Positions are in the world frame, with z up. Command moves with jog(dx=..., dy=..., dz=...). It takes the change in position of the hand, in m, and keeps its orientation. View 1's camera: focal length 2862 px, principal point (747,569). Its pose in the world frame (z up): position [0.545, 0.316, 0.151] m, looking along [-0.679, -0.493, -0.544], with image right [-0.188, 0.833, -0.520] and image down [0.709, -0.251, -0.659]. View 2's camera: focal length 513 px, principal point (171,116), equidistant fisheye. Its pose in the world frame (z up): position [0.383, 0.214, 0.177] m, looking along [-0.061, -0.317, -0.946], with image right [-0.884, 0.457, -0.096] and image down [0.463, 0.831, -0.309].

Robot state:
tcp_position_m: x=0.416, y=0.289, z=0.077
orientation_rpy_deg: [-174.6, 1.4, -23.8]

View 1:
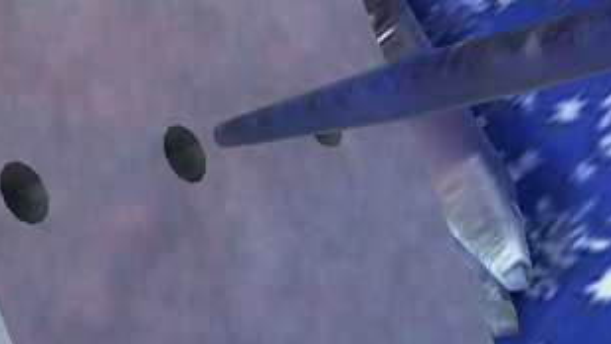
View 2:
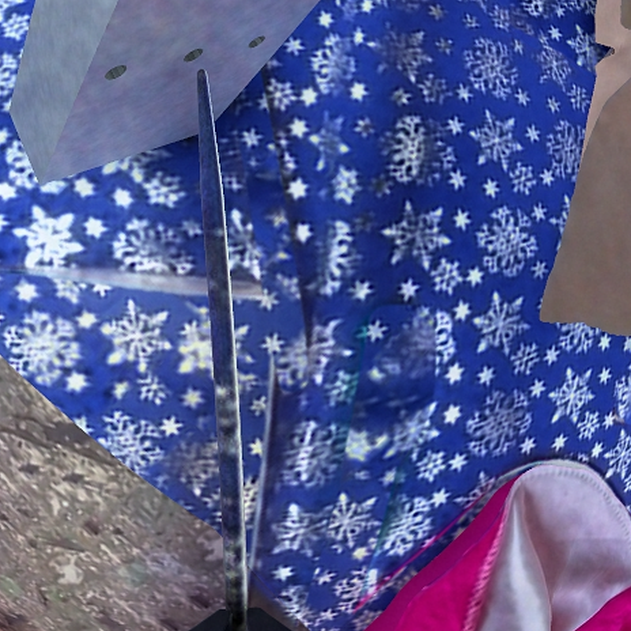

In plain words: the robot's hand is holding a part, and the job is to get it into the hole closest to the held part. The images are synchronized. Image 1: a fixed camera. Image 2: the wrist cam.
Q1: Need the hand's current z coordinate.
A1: 0.077 m

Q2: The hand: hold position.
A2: jog(dx=0.000, dy=0.000, dz=0.000)

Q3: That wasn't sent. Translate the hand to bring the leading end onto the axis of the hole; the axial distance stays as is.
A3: jog(dx=0.000, dy=0.000, dz=0.000)
